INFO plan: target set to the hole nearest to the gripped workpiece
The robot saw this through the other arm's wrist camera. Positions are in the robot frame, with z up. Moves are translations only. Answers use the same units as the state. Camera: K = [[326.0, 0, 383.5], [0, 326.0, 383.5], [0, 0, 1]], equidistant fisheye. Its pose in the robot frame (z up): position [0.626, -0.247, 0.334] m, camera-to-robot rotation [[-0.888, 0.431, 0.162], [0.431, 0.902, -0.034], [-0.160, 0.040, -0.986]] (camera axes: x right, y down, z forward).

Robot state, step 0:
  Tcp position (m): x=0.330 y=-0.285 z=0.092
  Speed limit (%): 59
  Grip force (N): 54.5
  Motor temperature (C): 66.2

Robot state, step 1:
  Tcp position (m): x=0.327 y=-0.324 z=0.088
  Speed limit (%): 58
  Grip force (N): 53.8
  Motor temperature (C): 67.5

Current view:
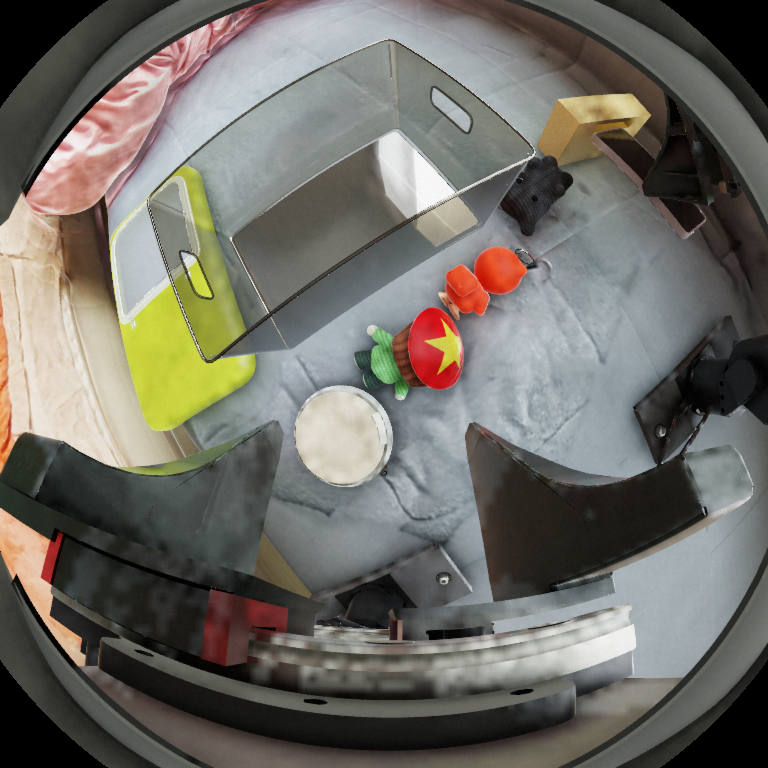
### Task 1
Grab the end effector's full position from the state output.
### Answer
x=0.327 y=-0.324 z=0.088
